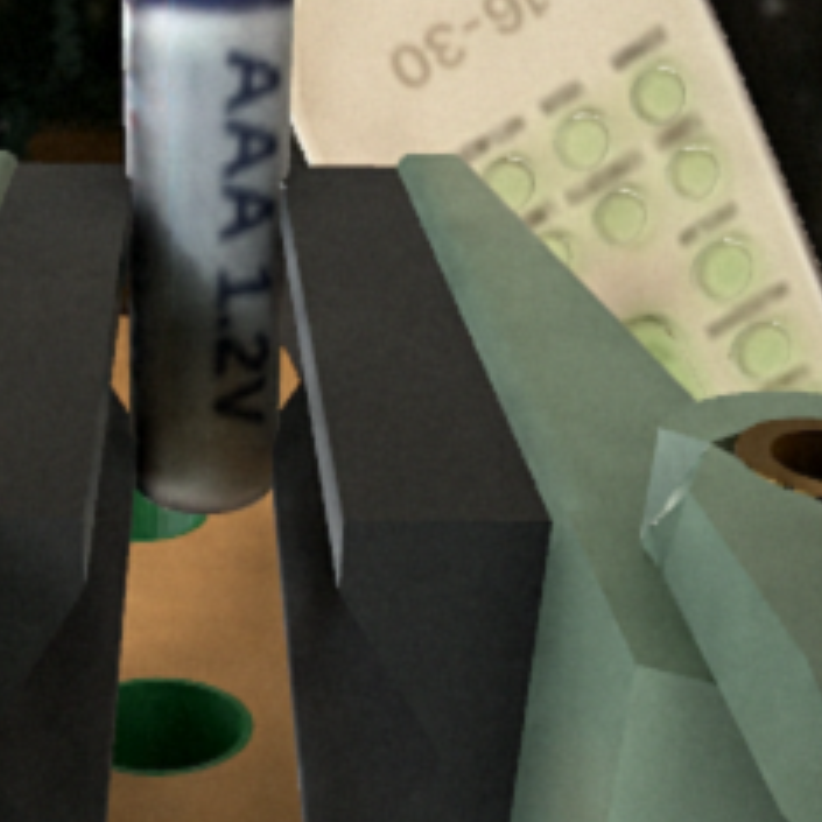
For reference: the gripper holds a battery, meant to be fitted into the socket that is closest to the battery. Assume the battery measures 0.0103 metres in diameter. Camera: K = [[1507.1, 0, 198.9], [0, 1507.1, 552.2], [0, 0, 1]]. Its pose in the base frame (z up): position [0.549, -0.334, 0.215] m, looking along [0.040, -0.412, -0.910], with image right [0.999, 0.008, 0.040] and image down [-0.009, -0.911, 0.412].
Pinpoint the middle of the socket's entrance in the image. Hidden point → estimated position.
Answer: (157, 723)

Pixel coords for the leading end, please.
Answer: (203, 487)

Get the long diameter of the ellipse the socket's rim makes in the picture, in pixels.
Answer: 173 px

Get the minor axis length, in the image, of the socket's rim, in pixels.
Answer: 89 px

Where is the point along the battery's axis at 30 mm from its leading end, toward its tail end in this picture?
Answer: (209, 49)

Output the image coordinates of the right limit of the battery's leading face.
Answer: (276, 488)

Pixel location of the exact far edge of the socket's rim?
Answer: (158, 681)

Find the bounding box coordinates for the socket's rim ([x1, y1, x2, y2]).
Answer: [71, 682, 243, 770]

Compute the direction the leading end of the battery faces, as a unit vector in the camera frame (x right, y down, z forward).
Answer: [-0.01, 0.87, 0.49]

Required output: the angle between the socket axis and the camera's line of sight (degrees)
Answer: 59.2°

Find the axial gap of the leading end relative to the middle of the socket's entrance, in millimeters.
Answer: 19.1 mm

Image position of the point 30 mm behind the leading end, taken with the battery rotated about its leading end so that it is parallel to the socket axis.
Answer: (207, 42)

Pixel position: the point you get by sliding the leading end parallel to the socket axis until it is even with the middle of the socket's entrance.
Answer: (201, 721)

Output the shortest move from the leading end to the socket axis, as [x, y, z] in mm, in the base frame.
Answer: [-3.3, 0.0, 0.3]

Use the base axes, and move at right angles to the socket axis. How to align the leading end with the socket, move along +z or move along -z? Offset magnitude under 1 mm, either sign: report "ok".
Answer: ok

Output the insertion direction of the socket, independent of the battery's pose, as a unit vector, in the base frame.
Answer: [0.00, -1.00, 0.00]

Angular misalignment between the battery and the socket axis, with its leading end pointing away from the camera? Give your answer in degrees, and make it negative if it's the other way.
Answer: 5.2

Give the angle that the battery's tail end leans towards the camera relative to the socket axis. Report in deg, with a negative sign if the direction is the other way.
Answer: 5.2

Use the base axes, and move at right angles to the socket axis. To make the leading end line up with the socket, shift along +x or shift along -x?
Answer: -x
